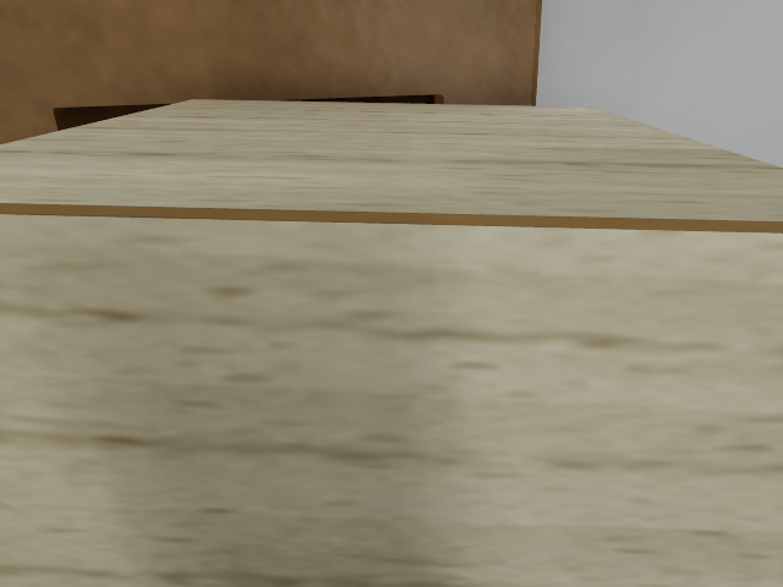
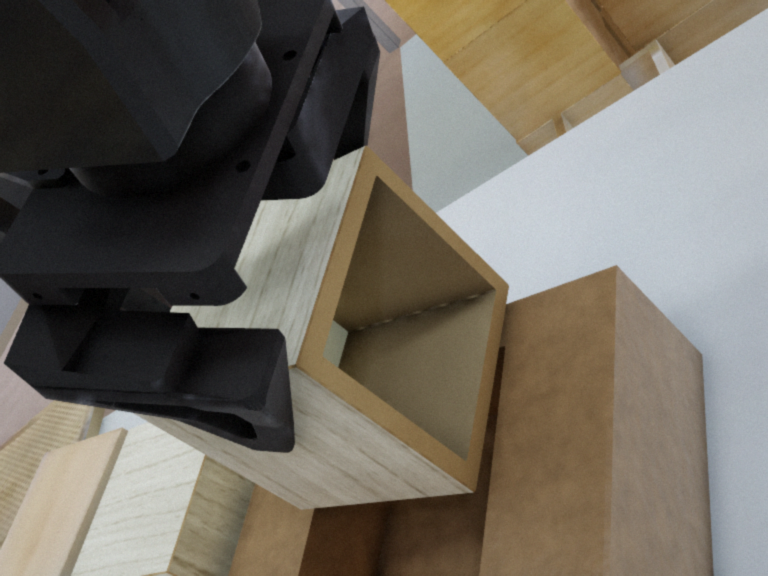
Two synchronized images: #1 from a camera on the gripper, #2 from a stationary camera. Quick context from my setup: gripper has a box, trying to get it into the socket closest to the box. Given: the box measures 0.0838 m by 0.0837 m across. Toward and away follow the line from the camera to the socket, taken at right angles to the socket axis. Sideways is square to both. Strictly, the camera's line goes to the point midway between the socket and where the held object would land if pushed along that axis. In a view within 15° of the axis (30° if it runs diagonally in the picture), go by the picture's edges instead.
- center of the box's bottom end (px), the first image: (388, 287)
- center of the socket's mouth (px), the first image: (268, 285)
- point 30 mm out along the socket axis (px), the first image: (232, 339)
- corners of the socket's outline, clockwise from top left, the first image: (52, 107), (443, 94), (443, 429), (132, 433)
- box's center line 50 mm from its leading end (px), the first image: (377, 415)
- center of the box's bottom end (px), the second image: (404, 398)
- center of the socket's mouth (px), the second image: (398, 474)
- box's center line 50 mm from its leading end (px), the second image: (315, 331)
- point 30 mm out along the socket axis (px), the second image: (340, 438)
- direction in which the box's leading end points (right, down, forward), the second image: [0.64, 0.54, 0.55]
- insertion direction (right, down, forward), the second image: [0.67, 0.54, 0.51]
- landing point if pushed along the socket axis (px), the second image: (410, 403)
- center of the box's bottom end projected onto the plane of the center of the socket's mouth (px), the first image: (389, 282)
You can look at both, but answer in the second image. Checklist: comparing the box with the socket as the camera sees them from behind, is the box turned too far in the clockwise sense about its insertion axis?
Yes
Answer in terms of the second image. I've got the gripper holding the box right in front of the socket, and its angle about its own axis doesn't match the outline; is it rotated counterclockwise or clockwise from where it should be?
It's rotated 3° clockwise from where it should be.
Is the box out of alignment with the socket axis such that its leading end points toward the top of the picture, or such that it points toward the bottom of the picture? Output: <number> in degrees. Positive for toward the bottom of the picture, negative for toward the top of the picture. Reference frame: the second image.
1
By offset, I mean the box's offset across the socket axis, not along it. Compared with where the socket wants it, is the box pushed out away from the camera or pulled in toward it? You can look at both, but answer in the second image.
Pushed out
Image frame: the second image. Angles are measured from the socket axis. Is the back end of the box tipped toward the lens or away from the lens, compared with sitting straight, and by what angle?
Toward the lens, 2°
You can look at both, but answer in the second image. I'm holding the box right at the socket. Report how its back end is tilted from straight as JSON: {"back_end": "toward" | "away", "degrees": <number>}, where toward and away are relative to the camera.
{"back_end": "toward", "degrees": 2}
